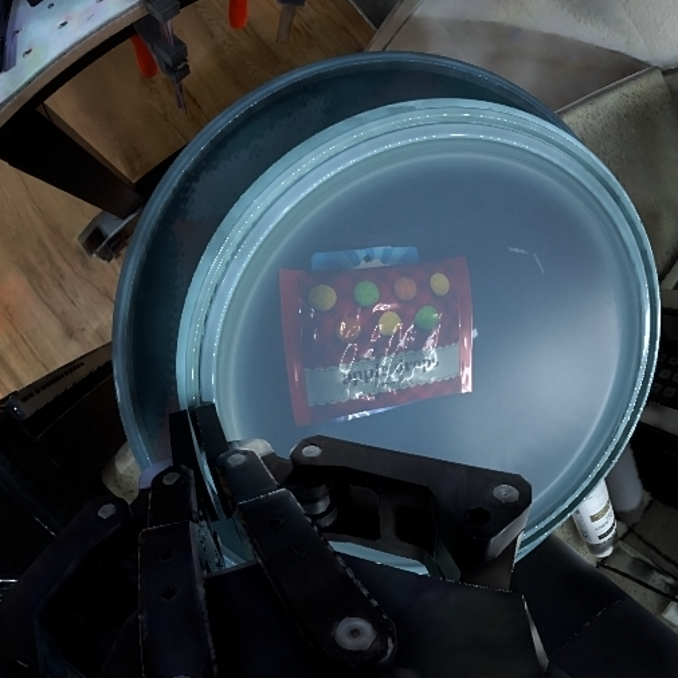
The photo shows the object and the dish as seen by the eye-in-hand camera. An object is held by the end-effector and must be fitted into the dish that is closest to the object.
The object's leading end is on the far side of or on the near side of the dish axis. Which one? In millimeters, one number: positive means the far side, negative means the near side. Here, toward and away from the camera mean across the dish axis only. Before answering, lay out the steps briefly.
Leading end at [459, 398], dish at [462, 361]
Gap along the axis ≈ 17.6 mm
Pushed straight in, it lands at [439, 387]
Its miss has a component of 10.9 px to the near side
Scale that way ≈ 1.82 px/mm
Offset = 10.9 / 1.82 = 6.0 mm
Answer: -6.0
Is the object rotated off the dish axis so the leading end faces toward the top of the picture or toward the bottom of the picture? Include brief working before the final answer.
Leading end at [459, 398]
10 mm back along its center line: [468, 408]
If it were straight, that would be at [472, 405]
The difference has a component of 4.6 px toward the bottom of the picture
At about 2.53 px/mm, that's 4.6 / 2.53 = 1.8 mm
Its tail end leans asin(1.8 / 10) = 10° that way, so its leading end points toward the top of the picture
Answer: up
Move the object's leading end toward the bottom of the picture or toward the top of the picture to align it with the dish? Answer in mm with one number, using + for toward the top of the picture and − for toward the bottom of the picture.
15.6
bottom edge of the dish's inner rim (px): [349, 602]
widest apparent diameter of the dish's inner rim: 543 px
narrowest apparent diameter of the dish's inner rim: 496 px
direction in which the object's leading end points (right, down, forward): [-0.23, -0.37, 0.90]
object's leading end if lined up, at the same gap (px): [484, 369]
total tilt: 12 degrees
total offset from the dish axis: 16.7 mm
